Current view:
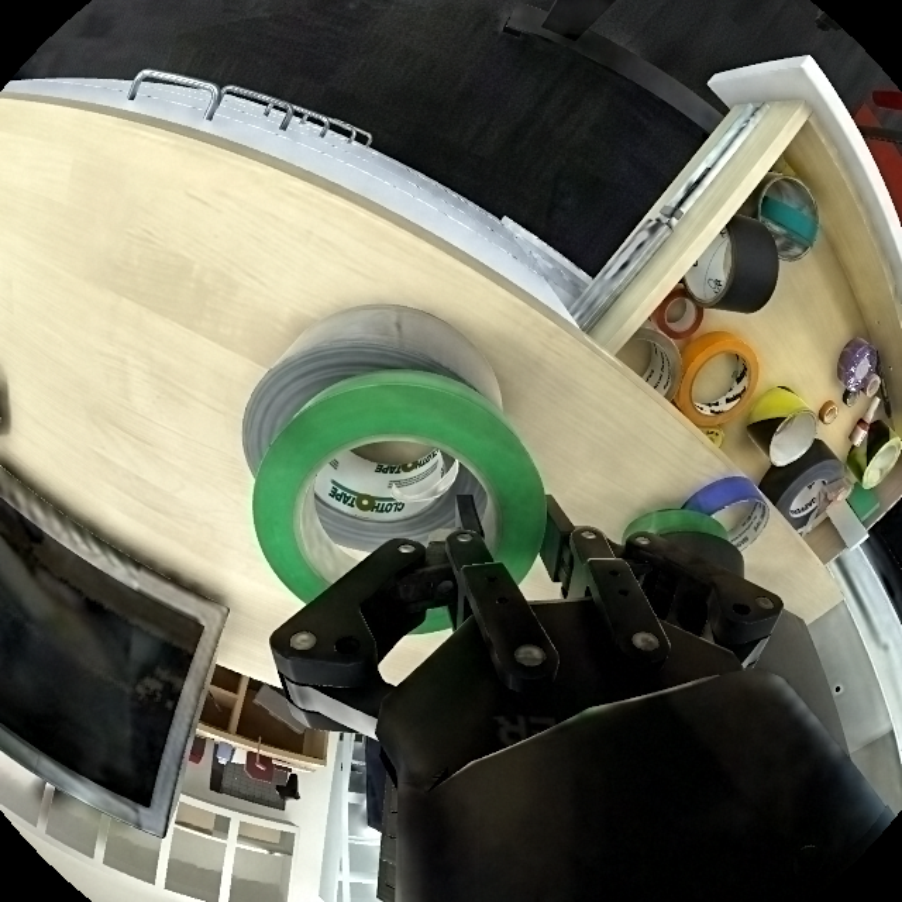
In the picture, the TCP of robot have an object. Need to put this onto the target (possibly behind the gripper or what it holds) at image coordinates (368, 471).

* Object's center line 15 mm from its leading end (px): [395, 520]
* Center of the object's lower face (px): [397, 502]

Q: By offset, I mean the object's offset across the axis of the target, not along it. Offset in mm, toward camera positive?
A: 10.9 mm

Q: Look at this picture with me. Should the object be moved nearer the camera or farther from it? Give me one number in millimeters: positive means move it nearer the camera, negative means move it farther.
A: -10.9 mm
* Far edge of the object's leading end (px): [374, 598]

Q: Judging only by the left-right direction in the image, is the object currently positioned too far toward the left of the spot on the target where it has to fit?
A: No
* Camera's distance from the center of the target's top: 20.0 cm
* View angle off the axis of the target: 44°
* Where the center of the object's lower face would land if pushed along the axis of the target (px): [404, 463]

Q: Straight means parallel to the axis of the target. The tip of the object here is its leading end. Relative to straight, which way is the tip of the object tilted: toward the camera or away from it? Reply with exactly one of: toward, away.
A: away

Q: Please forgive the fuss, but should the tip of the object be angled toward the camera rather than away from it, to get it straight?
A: Yes
